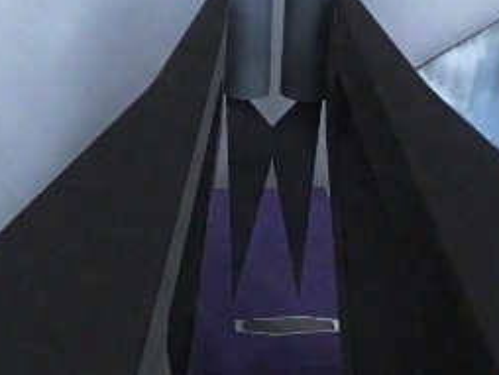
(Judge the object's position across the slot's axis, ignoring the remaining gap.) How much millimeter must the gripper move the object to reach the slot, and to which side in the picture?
4 mm to the right
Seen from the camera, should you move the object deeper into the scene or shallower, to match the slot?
Shallower
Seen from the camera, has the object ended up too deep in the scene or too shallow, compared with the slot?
Too deep
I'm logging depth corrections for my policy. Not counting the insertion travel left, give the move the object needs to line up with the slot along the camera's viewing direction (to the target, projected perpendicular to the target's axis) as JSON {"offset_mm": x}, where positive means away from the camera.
{"offset_mm": -2}
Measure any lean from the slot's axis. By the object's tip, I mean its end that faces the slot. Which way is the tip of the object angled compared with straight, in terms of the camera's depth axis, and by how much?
Toward the camera, 2°
